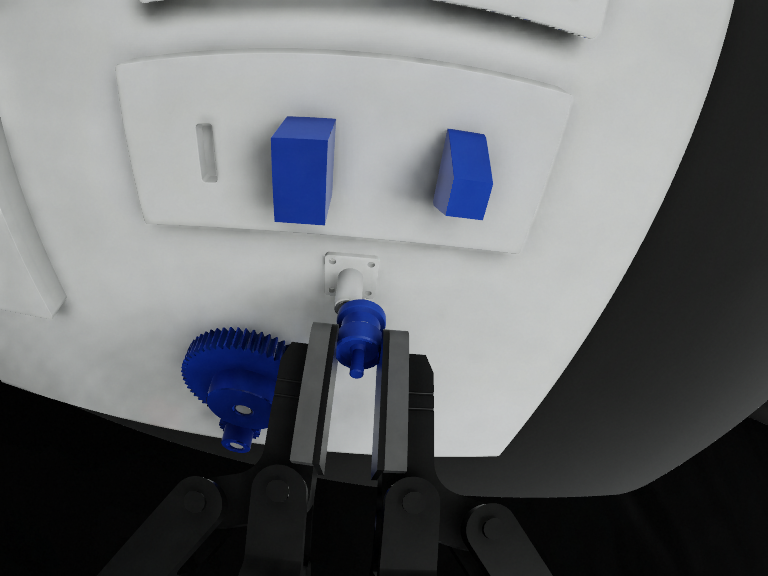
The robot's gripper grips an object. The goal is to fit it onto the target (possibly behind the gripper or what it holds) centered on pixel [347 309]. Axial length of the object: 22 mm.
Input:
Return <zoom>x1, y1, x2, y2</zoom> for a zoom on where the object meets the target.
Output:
<zoom>310, 250, 450, 390</zoom>
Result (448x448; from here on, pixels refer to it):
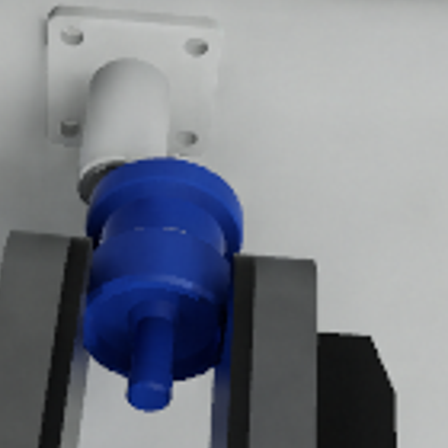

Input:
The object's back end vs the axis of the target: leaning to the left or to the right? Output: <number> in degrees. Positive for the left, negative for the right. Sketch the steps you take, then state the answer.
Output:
Leading end at (165, 214)
20 mm back along its center line: (150, 376)
If it were straight, that would be at (155, 389)
The difference has a component of 5.7 px to the left
At about 12.26 px/mm, that's 5.7 / 12.26 = 0.5 mm
Its back end leans asin(0.5 / 20) = 1° that way, so its leading end points to the right
Answer: +1

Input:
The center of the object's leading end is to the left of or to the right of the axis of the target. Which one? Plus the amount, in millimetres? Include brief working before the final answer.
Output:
Leading end at (165, 214), target at (119, 190)
Gap along the axis ≈ 2.6 mm
Pushed straight on, it lands at (166, 195)
Its miss has a component of 47.2 px to the right
Scale that way ≈ 10.62 px/mm
Offset = 47.2 / 10.62 = 4.4 mm
Answer: 4.4 mm right

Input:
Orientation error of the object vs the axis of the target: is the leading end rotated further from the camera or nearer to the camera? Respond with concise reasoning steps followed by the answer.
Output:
Leading end at (165, 214)
20 mm back along its center line: (150, 376)
If it were straight, that would be at (155, 389)
The difference has a component of 11.8 px nearer to the camera
At about 7.2 px/mm, that's 11.8 / 7.2 = 1.6 mm
Its back end leans asin(1.6 / 20) = 5° that way, so its leading end points further from the camera
Answer: Further

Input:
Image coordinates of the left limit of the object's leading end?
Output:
(87, 207)

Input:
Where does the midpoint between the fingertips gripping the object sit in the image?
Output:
(151, 365)

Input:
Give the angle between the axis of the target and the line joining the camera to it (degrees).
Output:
45

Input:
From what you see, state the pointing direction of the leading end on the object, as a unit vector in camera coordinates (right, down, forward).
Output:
[0.02, -0.60, 0.80]
